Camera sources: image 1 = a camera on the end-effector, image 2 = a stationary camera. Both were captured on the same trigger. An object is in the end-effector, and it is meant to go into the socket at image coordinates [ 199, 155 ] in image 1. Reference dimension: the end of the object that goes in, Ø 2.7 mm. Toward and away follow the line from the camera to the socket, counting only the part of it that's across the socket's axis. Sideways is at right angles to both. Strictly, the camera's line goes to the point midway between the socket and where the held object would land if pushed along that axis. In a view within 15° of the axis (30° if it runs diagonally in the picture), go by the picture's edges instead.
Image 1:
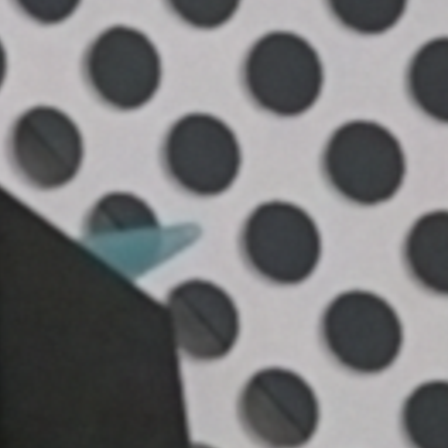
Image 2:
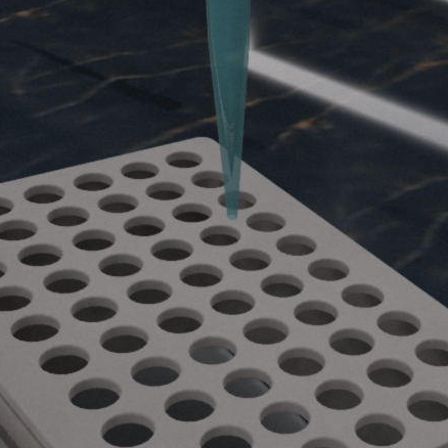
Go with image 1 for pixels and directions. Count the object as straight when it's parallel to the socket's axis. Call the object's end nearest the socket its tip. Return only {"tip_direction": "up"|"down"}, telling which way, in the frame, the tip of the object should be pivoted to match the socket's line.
{"tip_direction": "up"}
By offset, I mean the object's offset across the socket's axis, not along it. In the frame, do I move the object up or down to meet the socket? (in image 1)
up
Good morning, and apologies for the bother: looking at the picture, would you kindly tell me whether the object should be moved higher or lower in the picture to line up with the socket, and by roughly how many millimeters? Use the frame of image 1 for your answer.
Higher, by 6 mm
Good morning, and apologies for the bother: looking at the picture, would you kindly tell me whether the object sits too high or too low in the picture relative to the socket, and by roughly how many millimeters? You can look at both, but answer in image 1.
Too low, by 6 mm
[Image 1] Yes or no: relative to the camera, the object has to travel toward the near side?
No
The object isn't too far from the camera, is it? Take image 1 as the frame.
No, it isn't.
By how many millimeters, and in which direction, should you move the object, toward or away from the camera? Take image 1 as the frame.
5 mm away from the camera
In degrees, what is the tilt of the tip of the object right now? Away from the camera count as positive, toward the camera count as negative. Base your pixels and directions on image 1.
+2°
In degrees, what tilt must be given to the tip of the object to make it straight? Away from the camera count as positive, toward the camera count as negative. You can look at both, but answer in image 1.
-2°
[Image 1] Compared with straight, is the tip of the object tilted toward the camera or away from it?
The tip is tilted 2° away from the camera.
